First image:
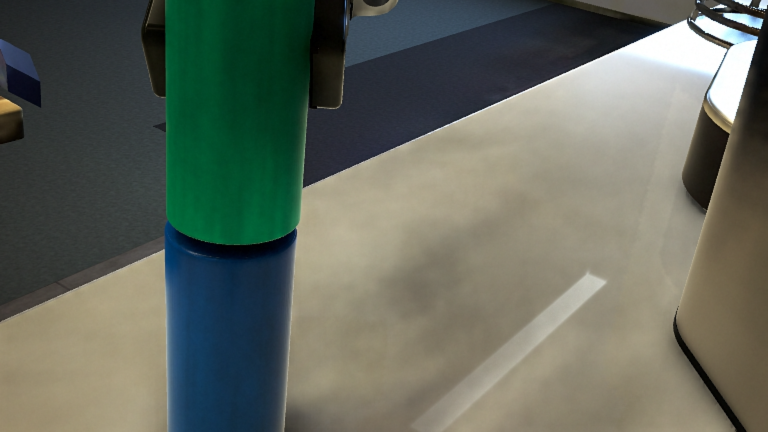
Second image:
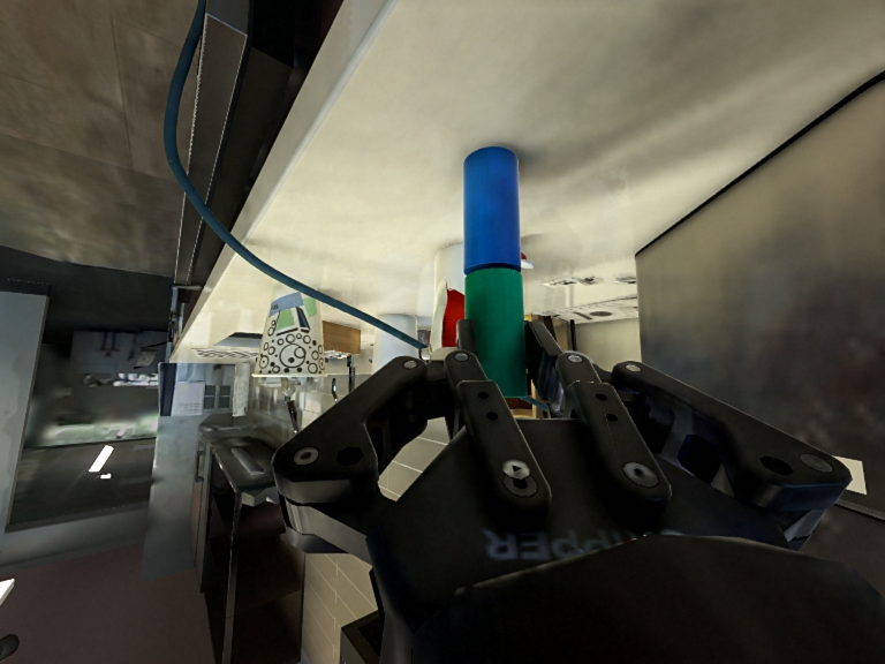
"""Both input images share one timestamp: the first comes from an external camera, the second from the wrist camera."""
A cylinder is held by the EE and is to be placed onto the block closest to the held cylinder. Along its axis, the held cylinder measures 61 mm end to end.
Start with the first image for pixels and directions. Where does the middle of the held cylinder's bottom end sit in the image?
[234, 216]

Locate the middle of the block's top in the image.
[231, 226]

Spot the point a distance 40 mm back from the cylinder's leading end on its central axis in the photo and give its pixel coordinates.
[239, 40]

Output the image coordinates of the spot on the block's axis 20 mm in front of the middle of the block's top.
[233, 145]

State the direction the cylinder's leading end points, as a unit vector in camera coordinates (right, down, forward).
[-0.10, 0.90, 0.42]

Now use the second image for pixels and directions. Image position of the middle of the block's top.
[492, 272]

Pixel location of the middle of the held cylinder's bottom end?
[493, 277]

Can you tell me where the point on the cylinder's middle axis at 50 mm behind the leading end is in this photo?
[495, 374]

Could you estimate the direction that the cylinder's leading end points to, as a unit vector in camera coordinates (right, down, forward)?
[0.00, -0.98, 0.18]

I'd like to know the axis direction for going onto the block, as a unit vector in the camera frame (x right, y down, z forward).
[0.00, -0.99, 0.13]

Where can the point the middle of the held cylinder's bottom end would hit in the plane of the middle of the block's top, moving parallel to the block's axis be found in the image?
[493, 272]

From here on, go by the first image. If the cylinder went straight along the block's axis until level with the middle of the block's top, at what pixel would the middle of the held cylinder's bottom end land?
[233, 227]

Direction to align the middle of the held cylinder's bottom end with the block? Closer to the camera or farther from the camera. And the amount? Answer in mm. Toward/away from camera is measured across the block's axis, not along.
farther, 0.4 mm

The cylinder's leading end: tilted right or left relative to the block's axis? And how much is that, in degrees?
left, 0.2°

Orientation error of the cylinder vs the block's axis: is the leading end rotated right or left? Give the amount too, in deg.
left, 0.2°

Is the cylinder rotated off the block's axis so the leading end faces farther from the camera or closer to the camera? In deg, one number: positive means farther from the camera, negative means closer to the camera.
-3.0

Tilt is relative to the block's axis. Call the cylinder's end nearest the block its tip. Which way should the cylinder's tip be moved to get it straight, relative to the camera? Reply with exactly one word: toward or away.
away
